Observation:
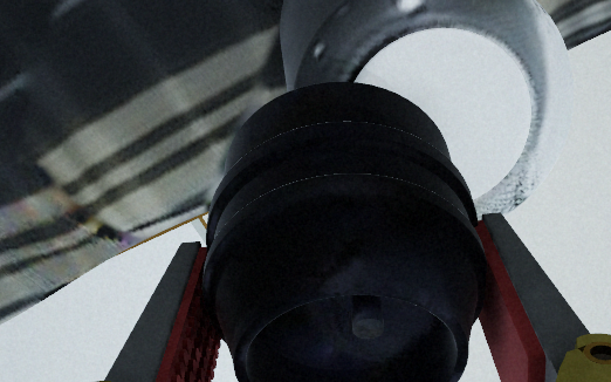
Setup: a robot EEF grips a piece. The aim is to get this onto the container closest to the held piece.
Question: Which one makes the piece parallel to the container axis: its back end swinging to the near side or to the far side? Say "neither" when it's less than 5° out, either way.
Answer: Near side

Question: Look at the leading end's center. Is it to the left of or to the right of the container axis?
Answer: Left

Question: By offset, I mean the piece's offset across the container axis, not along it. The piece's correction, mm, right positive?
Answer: 28 mm

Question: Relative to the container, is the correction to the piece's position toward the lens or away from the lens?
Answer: Toward the lens

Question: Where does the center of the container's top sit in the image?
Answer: (437, 124)

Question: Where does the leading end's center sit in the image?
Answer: (338, 180)

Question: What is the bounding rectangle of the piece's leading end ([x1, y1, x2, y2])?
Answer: [224, 80, 450, 260]

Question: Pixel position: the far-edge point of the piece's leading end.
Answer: (359, 258)

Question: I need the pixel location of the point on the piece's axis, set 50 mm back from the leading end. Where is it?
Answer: (349, 326)

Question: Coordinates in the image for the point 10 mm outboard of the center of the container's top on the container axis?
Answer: (442, 138)

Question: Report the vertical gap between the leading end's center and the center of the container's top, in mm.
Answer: 9 mm

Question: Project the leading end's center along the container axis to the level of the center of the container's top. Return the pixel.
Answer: (338, 166)

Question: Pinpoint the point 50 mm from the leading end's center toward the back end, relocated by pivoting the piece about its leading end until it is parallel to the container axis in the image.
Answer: (343, 287)

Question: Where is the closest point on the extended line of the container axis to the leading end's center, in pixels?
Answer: (442, 137)

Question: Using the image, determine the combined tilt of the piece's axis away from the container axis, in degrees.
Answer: 13°
